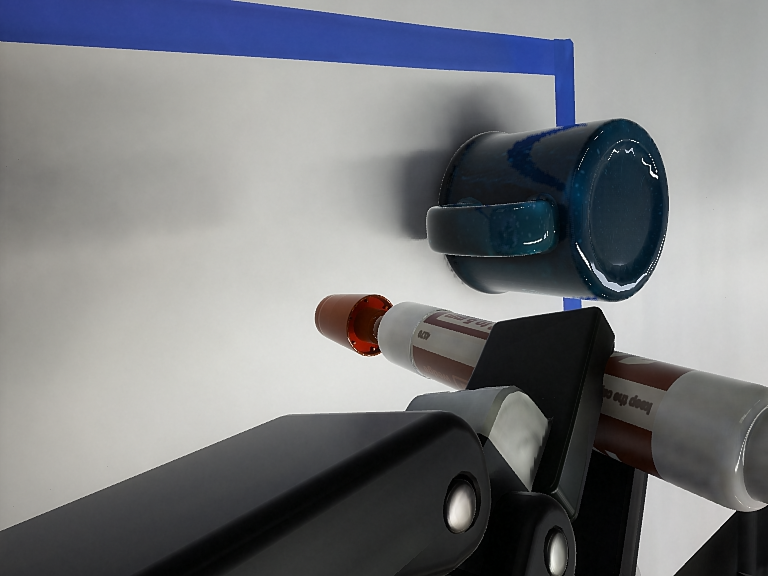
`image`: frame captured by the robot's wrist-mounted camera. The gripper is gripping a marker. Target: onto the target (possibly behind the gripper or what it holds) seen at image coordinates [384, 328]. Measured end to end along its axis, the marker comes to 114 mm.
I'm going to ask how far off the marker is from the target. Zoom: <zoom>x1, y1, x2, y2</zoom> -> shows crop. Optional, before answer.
<zoom>300, 230, 480, 410</zoom>
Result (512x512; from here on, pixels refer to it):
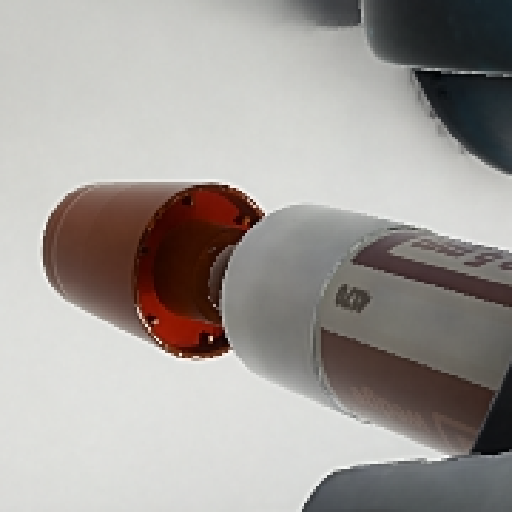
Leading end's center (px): x=299, y=293
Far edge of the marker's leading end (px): x=372, y=311
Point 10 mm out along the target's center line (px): x=300, y=293
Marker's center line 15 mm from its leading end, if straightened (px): x=405, y=318
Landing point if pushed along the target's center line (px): x=236, y=279

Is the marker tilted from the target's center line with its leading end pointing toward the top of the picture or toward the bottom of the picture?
Up

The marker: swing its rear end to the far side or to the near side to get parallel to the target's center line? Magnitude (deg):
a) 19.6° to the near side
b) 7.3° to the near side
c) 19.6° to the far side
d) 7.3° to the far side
d

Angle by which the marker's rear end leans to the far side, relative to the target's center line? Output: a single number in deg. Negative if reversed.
-7.3
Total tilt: 7.9°
